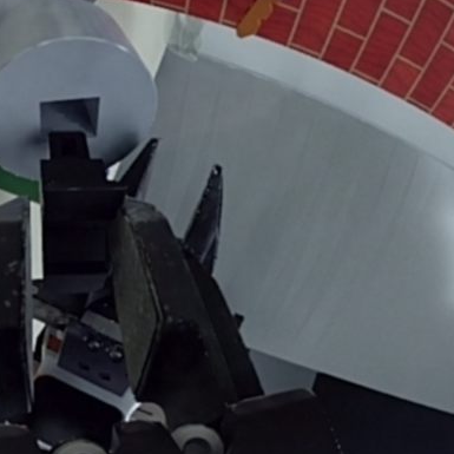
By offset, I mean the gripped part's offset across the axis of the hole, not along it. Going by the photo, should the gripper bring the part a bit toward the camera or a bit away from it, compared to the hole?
A bit toward the camera, 4.6 mm.
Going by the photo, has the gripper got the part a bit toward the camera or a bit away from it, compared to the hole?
A bit away from the camera, 4.6 mm.
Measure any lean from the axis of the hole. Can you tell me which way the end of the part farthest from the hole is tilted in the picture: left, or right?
Left
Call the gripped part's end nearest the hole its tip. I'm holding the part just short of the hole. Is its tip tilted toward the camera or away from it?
Away from the camera.
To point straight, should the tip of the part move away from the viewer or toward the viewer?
toward
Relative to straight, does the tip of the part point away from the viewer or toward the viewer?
away
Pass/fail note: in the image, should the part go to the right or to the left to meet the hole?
To the right
